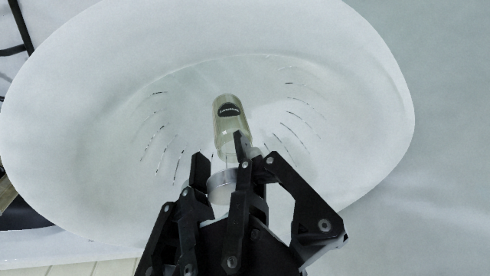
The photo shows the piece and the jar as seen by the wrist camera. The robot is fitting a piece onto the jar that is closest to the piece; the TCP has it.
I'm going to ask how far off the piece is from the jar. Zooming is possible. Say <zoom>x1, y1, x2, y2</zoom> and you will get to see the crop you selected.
<zoom>170, 110, 270, 210</zoom>
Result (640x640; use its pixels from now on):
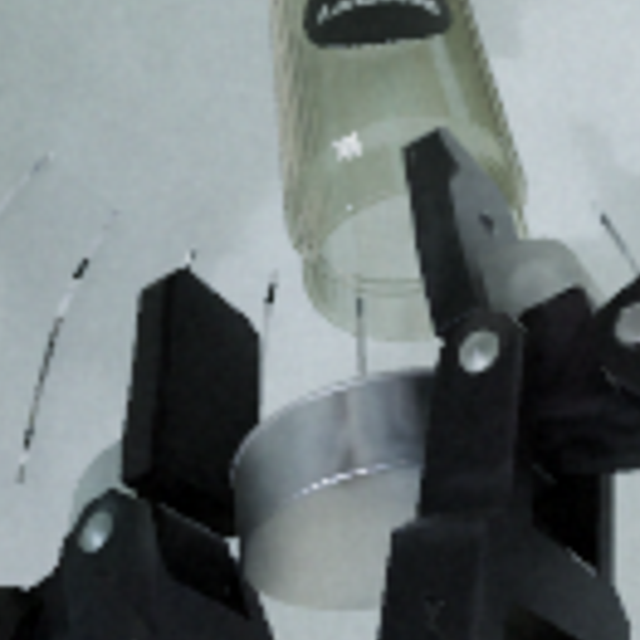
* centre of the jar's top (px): (419, 269)
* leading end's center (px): (391, 454)
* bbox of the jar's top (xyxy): [302, 185, 532, 343]
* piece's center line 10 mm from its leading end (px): (401, 519)
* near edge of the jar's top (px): (408, 186)
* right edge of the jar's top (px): (533, 249)
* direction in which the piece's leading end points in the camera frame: [-0.20, -0.72, 0.66]
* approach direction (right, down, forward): [-0.18, -0.68, 0.71]
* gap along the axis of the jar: 33.9 mm
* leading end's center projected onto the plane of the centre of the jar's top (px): (366, 278)

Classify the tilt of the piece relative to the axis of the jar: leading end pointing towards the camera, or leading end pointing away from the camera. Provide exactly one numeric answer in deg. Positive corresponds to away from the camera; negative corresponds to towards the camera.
-4

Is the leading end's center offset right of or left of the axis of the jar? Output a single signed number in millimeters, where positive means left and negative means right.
9.0

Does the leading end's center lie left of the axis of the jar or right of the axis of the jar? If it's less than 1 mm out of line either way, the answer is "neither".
left
